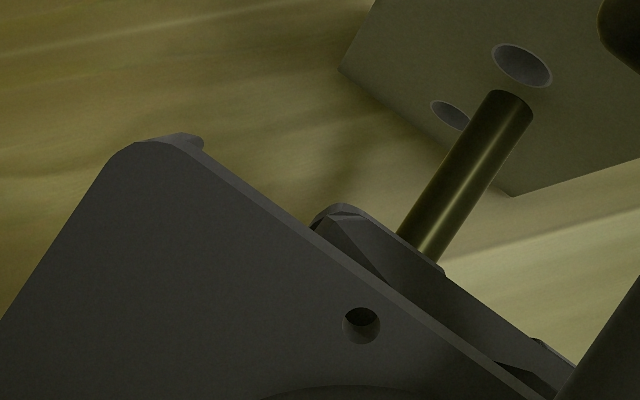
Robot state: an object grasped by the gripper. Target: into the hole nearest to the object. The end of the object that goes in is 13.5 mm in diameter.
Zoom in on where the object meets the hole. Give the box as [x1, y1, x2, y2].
[300, 20, 610, 330]
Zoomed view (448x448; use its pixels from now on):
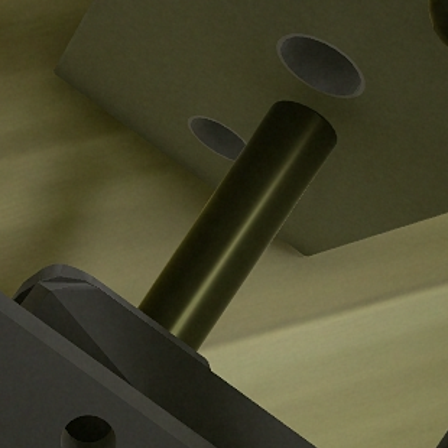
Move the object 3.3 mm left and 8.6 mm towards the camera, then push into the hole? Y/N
Yes. It's already straight, so go ahead.
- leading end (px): [305, 122]
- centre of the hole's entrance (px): [319, 66]
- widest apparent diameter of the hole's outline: 90 px
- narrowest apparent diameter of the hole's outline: 43 px
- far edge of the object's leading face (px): [296, 136]
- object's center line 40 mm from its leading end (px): [189, 301]
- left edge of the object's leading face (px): [273, 103]
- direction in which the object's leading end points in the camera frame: [0.56, -0.80, 0.21]
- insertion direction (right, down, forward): [0.57, -0.80, 0.19]
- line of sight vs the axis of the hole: 62 degrees
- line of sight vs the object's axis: 63 degrees
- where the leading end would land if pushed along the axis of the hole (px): [323, 95]
